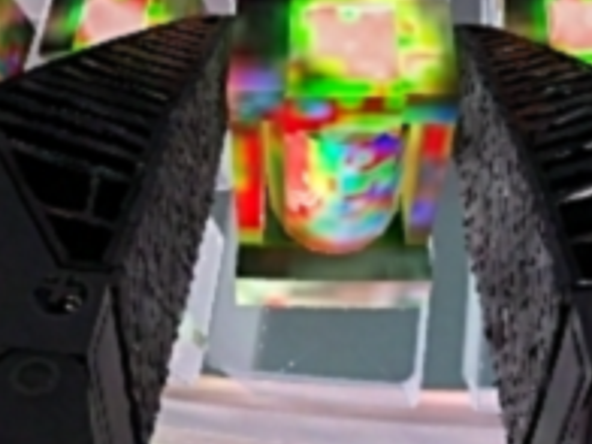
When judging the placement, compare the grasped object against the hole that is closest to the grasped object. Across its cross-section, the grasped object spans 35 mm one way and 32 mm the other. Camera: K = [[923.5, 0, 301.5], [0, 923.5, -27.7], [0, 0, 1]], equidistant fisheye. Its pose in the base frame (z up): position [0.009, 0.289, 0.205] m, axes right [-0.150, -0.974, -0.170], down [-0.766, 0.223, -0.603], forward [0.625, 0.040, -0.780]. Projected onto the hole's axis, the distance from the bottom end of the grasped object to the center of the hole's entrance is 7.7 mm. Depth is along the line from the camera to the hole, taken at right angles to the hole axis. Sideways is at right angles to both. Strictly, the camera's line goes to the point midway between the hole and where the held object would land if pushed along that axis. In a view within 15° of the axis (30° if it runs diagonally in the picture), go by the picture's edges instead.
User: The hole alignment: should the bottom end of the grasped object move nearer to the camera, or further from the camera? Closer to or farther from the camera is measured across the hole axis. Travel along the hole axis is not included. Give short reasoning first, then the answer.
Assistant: Lower end at (330, 236), hole at (319, 275)
Gap along the axis ≈ 7.7 mm
Pushed straight in, it lands at (336, 250)
Its miss has a component of 16.7 px further from the camera
Scale that way ≈ 4.81 px/mm
Offset = 16.7 / 4.81 = 3.5 mm
Answer: nearer
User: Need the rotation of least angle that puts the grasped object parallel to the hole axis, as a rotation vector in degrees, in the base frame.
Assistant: [-12, -9, 0]
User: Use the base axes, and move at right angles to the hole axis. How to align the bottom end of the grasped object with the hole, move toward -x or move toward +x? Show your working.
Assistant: Move to the right ≈ -5.0 mm, along [0.22, -0.98, 0.00]
Move further from the camera ≈ -3.5 mm, along [0.98, 0.22, 0.00]
x: -5.0 × 0.22 + -3.5 × 0.98 = -4.5 mm
Answer: -x
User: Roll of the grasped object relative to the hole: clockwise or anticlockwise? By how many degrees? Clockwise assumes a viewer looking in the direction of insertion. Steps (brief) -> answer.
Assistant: Across its lower end, its midline runs from (260, 234) to (400, 236)
Matched to the hole, that would run from (261, 226) to (400, 244)
So it's rolled about 8° anticlockwise
Answer: 8 degrees anticlockwise
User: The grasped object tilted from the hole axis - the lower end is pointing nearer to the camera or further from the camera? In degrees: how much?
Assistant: 6 degrees nearer
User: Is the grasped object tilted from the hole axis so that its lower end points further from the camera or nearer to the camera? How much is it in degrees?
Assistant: 6 degrees nearer
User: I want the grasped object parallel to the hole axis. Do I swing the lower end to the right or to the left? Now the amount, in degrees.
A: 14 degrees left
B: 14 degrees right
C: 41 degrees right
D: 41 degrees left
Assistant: B
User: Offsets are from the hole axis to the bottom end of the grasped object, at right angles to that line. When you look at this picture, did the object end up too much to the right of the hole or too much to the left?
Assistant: right
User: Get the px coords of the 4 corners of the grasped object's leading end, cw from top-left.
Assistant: (264, 167), (396, 170), (404, 309), (256, 307)
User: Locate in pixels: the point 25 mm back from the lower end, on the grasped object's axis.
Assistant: (336, 155)
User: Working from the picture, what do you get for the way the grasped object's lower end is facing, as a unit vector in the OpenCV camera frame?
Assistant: [-0.01, 0.75, 0.66]
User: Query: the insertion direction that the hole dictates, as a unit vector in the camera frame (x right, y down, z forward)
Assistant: [0.17, 0.60, 0.78]
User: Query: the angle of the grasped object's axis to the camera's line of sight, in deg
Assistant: 32
